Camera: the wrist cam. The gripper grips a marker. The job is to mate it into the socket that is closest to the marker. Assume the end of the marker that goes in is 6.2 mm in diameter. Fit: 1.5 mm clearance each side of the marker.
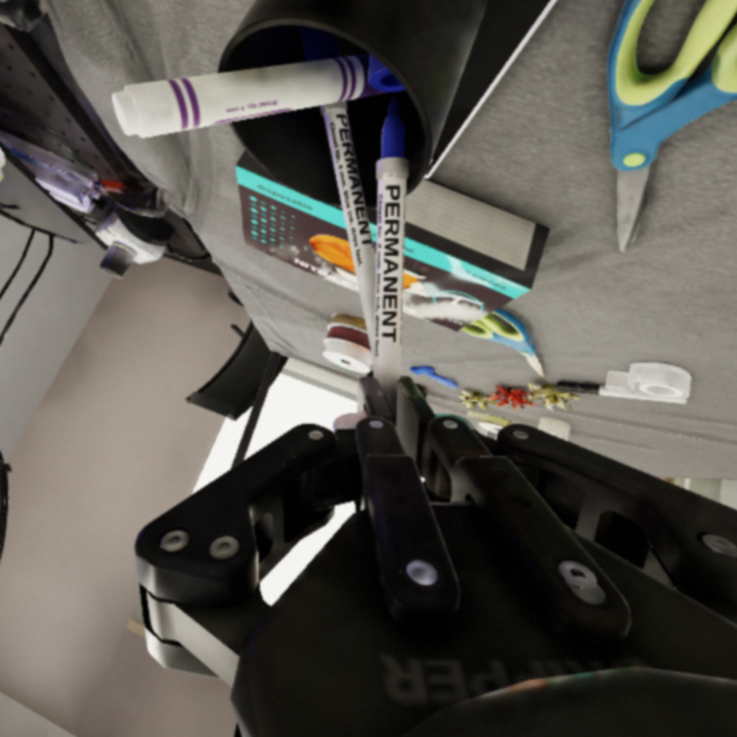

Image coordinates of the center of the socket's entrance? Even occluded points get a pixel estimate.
(393, 80)
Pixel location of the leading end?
(393, 98)
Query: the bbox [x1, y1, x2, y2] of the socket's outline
[381, 74, 406, 86]
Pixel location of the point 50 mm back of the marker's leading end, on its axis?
(390, 235)
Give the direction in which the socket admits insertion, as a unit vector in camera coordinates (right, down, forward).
[0.01, -0.99, -0.12]
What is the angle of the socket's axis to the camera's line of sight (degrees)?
65°
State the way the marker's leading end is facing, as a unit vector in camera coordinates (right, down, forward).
[0.01, -1.00, -0.10]
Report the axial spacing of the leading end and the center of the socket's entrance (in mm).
8 mm
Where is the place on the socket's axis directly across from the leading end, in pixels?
(393, 102)
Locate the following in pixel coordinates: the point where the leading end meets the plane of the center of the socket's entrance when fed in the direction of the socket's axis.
(394, 76)
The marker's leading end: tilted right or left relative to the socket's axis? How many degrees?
0°
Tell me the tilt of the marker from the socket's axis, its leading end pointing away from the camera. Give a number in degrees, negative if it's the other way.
1
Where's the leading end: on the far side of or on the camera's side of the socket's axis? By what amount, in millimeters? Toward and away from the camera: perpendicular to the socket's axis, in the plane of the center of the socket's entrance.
Camera's side, 3 mm
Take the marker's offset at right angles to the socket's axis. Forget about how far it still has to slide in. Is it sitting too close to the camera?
Yes
